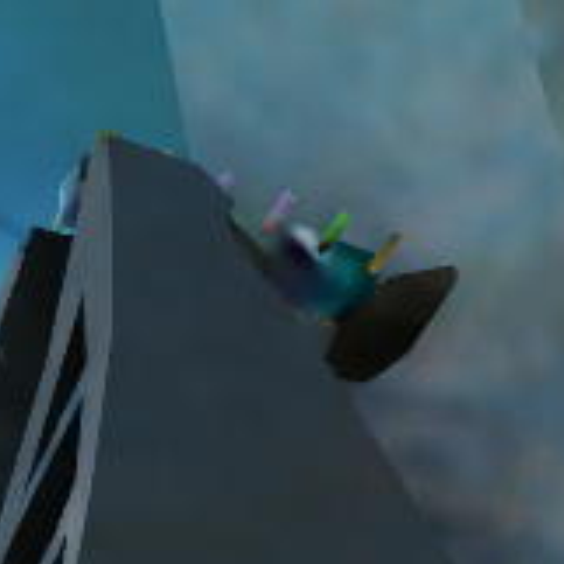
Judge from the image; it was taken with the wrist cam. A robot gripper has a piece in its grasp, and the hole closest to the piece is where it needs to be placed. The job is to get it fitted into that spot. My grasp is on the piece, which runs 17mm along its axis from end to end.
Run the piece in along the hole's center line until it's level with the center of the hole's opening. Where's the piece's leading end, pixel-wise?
x=387, y=290
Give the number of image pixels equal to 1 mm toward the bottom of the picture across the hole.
20.9
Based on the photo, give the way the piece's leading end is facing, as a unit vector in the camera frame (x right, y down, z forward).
[0.80, 0.39, 0.46]
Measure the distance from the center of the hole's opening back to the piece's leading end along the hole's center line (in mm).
0.6
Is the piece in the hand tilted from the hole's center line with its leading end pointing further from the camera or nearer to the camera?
nearer
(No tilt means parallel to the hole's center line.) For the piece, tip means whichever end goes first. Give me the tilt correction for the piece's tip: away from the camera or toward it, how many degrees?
Away from the camera, 14°
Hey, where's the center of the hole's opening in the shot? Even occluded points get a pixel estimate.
x=388, y=322
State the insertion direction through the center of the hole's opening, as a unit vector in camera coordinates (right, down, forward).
[0.68, 0.27, 0.68]
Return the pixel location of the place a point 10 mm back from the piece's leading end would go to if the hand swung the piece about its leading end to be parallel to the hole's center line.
x=221, y=257
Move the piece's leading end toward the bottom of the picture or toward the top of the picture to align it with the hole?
down
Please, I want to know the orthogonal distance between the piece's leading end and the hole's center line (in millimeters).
1.6
